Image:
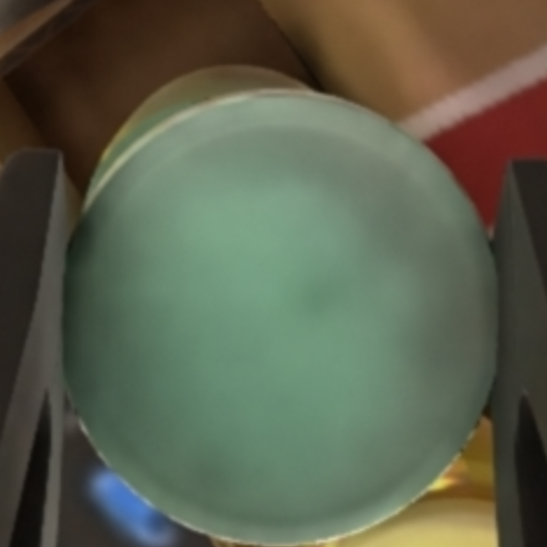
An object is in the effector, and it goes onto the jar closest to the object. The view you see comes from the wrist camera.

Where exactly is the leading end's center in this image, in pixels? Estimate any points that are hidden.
(275, 300)
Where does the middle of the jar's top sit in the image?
(224, 243)
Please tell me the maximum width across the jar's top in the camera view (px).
294 px
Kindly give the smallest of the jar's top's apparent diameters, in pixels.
289 px
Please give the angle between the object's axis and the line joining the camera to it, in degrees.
9°
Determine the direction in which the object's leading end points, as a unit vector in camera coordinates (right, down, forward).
[-0.03, 0.05, 1.00]
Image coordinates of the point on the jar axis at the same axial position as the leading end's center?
(208, 309)
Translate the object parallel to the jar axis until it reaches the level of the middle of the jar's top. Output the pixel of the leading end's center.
(280, 235)
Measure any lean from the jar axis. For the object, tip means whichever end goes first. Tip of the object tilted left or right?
Left
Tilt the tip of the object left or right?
Right
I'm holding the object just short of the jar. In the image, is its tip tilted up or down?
Down
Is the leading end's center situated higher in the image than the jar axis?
yes
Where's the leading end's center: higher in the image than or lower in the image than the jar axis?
higher
